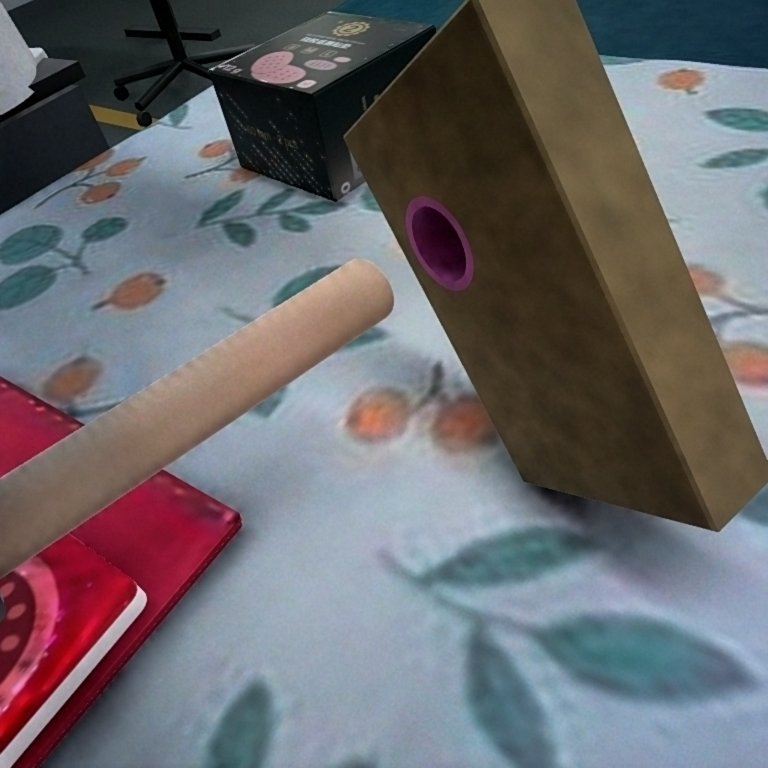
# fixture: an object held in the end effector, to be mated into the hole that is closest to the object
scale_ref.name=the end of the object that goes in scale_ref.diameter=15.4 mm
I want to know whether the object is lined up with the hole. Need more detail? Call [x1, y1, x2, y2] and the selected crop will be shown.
[140, 80, 550, 490]
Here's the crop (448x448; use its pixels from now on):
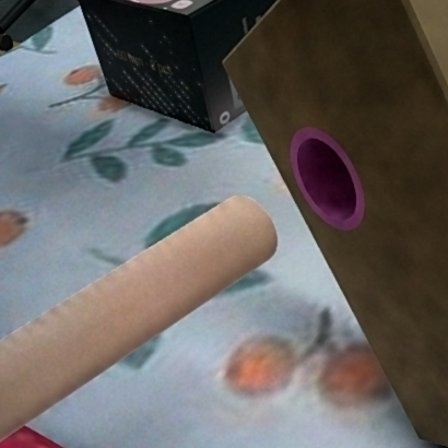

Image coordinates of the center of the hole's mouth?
[325, 180]

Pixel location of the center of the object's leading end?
[264, 219]

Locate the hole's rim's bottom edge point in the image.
[347, 219]

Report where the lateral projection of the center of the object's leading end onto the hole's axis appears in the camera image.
[271, 212]

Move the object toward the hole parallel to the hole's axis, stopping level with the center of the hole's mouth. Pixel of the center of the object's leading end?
[318, 187]

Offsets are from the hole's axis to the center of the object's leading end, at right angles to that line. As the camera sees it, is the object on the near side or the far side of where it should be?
the far side

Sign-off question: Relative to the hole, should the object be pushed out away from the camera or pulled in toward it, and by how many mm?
In toward the camera, 4 mm

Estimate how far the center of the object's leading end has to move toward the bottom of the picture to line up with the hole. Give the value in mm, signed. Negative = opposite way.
0

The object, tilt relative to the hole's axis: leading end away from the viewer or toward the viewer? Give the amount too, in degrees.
0.7 degrees away

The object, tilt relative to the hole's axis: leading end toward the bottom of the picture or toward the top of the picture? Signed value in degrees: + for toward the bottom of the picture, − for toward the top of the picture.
-2.0

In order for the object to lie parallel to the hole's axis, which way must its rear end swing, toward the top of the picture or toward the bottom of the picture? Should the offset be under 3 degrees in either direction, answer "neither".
neither
